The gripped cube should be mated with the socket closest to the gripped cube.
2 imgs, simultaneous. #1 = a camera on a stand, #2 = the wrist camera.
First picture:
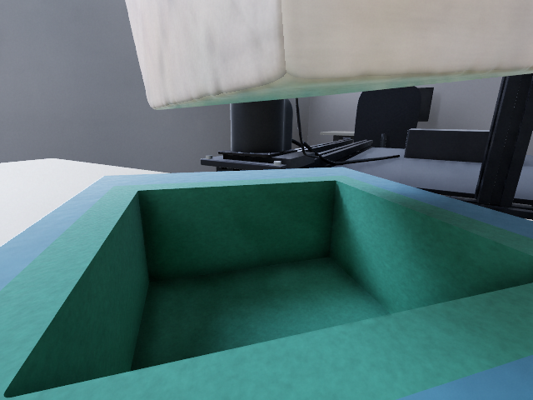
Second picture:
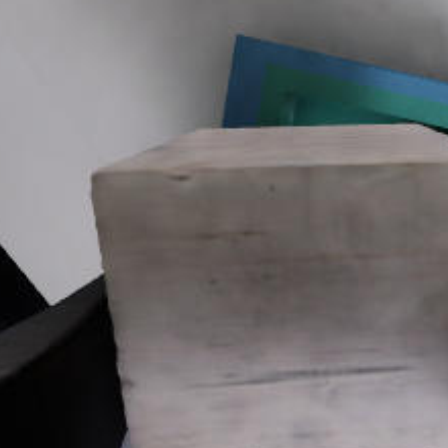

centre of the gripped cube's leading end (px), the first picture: (324, 93)
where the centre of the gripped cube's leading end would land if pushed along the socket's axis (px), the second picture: (321, 203)
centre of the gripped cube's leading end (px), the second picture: (312, 226)

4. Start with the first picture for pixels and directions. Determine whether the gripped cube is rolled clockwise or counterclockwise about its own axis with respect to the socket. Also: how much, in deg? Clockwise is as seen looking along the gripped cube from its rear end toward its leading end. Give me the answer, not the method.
counterclockwise, 14°
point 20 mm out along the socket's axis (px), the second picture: (353, 210)

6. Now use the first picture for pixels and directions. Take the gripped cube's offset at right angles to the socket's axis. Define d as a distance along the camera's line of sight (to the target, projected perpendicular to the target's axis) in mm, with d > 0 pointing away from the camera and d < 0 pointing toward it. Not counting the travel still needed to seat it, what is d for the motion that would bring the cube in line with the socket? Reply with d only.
-12

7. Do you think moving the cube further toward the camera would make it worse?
No
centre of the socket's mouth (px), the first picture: (279, 217)
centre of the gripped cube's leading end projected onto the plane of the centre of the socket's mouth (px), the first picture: (316, 206)
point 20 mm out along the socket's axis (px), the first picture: (282, 141)
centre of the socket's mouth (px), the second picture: (354, 198)

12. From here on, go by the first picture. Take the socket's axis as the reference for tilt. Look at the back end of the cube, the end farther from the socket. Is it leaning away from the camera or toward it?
Toward it

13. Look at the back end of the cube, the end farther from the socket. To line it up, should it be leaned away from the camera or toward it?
Away
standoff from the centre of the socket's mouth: 32 mm
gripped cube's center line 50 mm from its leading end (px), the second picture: (310, 285)

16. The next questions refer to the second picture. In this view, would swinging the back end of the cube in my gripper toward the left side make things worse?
No

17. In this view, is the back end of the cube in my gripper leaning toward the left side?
No
